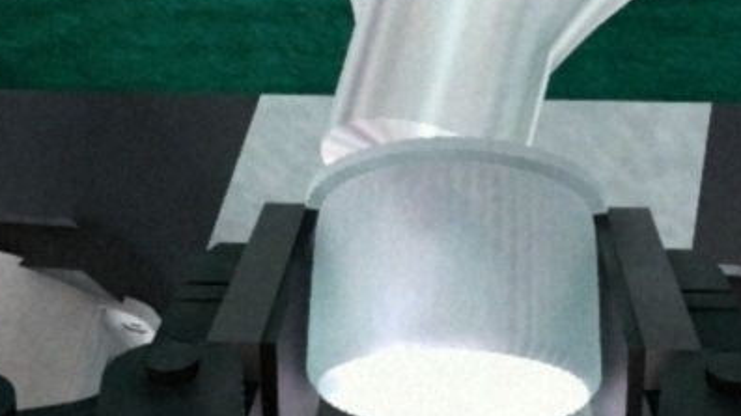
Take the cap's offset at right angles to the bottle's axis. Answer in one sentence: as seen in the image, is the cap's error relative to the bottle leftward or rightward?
Its error is rightward.

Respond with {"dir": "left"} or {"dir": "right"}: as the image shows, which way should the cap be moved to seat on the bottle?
{"dir": "left"}

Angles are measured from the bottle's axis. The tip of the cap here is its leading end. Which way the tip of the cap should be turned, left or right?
It should be turned to the right.

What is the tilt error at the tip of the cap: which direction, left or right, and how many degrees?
Left, 12°

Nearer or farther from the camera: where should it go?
farther
